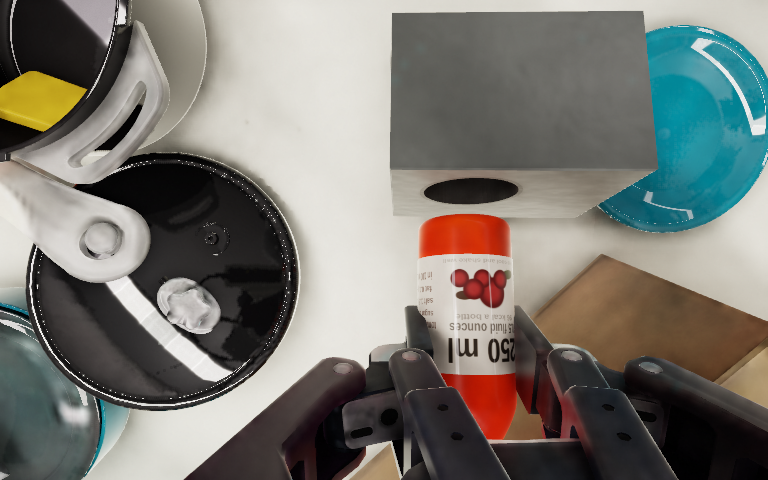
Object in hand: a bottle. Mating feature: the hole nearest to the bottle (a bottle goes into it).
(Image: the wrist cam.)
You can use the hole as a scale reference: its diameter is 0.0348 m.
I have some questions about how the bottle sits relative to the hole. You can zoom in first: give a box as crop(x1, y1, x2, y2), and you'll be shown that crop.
crop(280, 120, 640, 480)
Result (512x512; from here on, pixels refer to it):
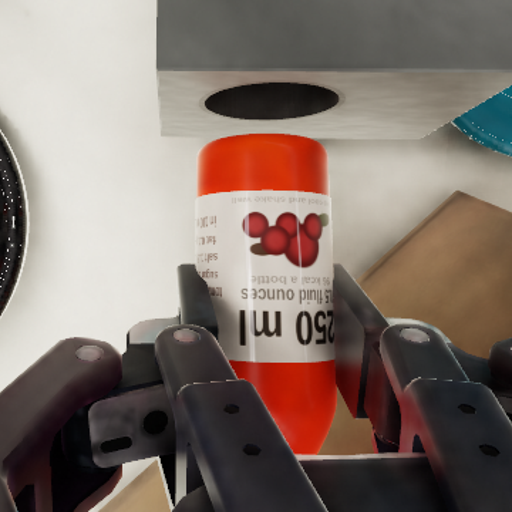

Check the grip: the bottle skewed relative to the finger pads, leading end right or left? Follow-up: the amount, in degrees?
Right, 1 degree

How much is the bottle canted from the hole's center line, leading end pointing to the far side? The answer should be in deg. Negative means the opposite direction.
0

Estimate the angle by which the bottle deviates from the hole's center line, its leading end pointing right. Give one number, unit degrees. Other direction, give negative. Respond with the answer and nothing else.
0

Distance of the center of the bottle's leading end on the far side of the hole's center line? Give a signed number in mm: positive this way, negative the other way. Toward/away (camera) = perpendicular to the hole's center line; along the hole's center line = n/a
+0.1
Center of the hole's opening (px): (270, 103)
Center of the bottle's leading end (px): (261, 144)
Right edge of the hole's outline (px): (339, 100)
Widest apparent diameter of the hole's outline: 135 px
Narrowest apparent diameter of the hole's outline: 37 px
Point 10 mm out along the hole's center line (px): (271, 140)
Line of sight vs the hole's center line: 74 degrees
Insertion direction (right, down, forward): [0.02, -0.98, 0.18]
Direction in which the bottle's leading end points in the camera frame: [0.01, -0.98, 0.18]
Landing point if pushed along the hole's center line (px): (260, 103)
